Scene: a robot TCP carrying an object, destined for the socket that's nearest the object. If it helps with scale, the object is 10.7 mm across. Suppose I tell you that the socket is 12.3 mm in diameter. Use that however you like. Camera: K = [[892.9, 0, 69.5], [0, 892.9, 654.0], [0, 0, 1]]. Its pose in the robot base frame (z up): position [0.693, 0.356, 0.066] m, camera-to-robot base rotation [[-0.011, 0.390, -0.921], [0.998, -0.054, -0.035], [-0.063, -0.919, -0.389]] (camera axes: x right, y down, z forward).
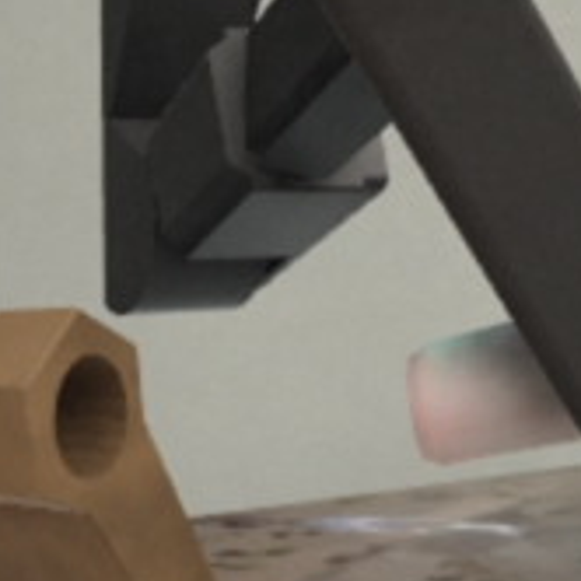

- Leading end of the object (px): [418, 410]
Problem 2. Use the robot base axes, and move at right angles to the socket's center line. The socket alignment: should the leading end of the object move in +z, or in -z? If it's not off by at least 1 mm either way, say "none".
none
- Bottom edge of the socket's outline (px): [90, 481]
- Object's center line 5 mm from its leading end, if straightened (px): [478, 411]
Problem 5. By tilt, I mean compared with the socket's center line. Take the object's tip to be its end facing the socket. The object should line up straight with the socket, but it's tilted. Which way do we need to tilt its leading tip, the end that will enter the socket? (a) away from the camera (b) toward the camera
a
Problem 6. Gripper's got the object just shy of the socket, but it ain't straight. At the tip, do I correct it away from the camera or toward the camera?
Away
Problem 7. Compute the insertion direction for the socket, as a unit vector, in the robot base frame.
[-0.60, -0.80, 0.00]
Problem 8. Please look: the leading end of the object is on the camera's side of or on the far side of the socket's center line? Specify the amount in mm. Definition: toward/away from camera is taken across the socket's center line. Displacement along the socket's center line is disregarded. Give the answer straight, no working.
9.4 mm to the far side
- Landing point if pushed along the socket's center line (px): [145, 401]
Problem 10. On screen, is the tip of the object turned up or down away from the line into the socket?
down
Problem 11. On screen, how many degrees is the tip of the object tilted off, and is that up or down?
15°, down
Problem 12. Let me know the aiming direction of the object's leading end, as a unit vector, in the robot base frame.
[-0.43, -0.87, -0.24]
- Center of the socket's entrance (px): [92, 418]
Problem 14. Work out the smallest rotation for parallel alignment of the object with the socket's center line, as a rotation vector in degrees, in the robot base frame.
[-11, 8, -10]
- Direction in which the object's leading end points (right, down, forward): [-0.85, 0.10, 0.52]
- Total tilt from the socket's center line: 17°
